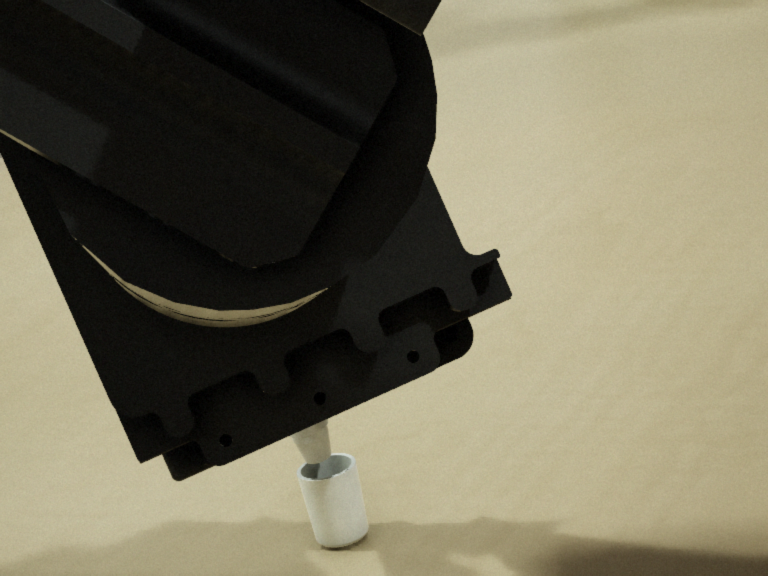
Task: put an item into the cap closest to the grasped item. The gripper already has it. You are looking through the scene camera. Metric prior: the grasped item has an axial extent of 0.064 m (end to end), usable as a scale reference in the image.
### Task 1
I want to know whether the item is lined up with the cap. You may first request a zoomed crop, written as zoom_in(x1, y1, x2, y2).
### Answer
zoom_in(280, 410, 380, 510)
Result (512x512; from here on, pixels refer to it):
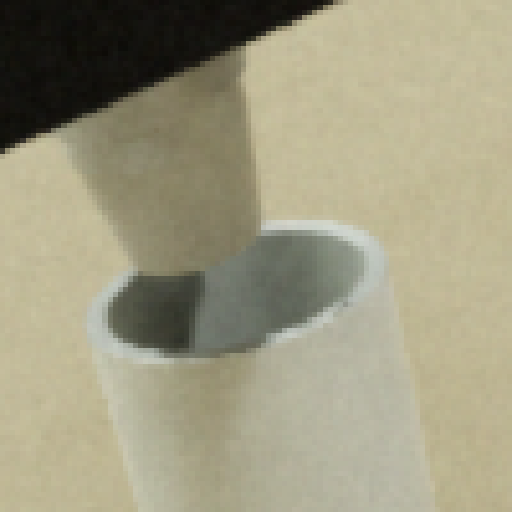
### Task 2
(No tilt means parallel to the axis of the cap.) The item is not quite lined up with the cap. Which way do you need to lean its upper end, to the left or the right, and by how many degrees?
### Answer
To the right, 5°
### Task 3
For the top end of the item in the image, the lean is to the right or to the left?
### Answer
left
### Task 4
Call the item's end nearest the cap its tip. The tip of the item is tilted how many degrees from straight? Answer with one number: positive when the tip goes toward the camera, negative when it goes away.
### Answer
-3°
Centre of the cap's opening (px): [235, 290]
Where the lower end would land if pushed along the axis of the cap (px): [213, 304]
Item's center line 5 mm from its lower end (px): [169, 159]
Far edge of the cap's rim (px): [223, 239]
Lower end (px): [199, 248]
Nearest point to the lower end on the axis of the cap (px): [222, 234]
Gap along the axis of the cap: 3.0 mm
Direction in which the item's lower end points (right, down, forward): [0.28, 0.89, 0.37]
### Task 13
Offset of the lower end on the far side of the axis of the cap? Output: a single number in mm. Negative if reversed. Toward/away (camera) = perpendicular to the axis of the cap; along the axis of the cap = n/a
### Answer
-1.0
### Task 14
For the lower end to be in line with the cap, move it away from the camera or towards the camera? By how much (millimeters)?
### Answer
Away, 1.0 mm
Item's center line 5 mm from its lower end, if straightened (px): [177, 154]
